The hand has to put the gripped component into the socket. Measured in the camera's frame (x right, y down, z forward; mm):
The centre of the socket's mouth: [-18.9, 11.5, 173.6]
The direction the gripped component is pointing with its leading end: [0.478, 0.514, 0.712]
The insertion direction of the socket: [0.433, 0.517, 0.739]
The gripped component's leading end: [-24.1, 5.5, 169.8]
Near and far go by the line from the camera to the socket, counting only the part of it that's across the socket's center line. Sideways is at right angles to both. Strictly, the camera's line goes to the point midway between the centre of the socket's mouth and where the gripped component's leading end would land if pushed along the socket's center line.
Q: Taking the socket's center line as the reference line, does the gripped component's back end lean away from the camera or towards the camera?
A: away

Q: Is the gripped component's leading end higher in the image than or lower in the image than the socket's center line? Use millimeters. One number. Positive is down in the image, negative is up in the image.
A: -0.5

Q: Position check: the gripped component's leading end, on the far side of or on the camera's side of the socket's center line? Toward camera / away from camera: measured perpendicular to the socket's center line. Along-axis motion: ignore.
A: far side
